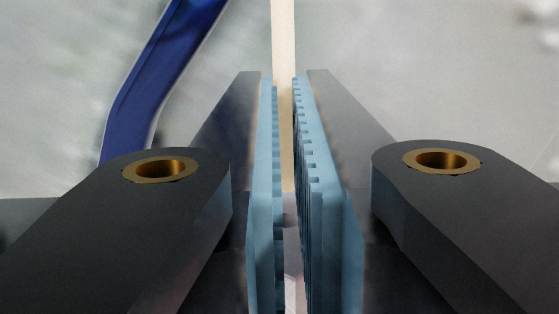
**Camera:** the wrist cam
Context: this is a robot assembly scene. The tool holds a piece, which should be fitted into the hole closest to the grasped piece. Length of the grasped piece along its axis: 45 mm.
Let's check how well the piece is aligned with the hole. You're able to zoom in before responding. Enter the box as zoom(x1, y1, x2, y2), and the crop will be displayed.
zoom(130, 54, 390, 314)
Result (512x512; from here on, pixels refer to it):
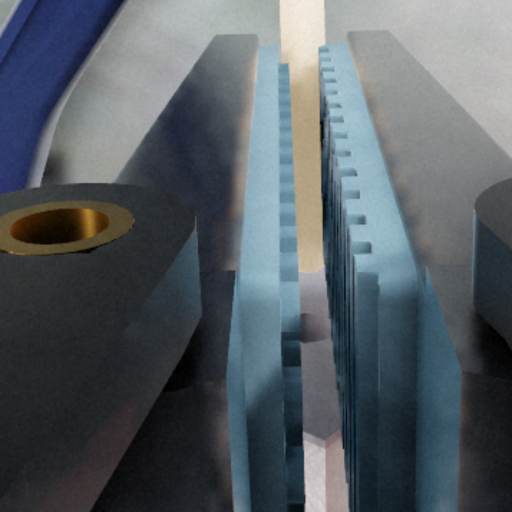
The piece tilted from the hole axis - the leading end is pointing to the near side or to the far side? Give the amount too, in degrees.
Near side, 4 degrees
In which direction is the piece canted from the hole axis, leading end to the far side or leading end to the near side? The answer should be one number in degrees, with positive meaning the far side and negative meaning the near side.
-4
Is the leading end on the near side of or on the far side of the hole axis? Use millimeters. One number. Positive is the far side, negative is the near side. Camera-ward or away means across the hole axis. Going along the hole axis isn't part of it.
2.7
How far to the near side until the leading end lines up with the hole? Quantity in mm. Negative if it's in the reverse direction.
2.7
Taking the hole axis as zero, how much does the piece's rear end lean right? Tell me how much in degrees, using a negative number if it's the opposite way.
-1
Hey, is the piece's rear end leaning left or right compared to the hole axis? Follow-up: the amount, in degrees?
Left, 1 degree
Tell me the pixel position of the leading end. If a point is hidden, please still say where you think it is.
[308, 268]
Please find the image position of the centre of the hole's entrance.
[305, 327]
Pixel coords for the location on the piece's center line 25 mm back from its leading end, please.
[303, 40]
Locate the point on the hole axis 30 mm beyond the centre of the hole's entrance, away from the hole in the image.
[302, 58]
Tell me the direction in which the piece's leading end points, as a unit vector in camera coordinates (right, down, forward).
[0.03, 0.95, 0.30]
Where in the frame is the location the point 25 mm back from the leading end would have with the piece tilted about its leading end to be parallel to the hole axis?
[306, 43]
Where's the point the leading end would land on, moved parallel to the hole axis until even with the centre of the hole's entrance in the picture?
[309, 316]
